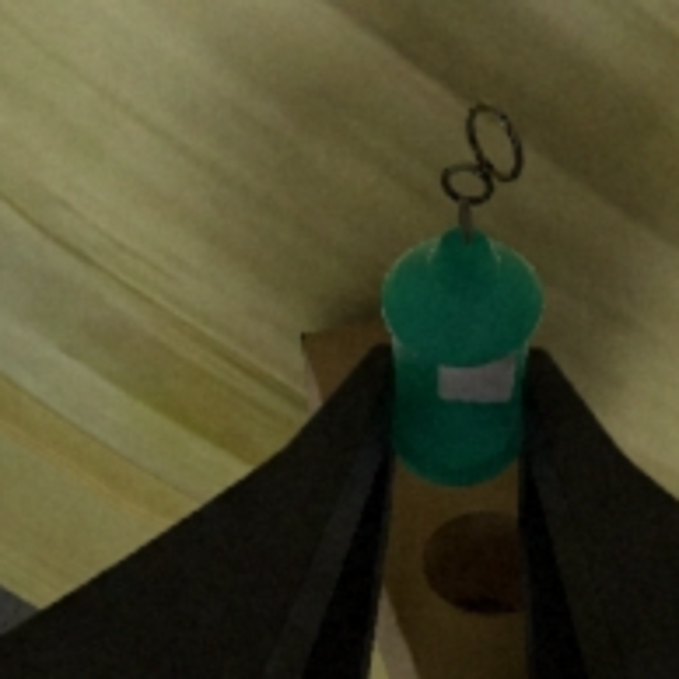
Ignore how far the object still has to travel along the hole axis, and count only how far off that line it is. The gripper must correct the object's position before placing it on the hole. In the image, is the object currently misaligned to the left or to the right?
To the left
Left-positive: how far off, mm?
6.6 mm
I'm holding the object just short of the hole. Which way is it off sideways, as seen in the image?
Left.
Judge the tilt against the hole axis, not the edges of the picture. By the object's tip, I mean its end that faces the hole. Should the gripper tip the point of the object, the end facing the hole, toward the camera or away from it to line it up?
Toward the camera
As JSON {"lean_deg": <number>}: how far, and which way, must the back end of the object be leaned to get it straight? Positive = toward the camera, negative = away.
{"lean_deg": -14.8}
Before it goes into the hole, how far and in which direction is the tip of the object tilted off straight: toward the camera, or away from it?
14.8° away from the camera
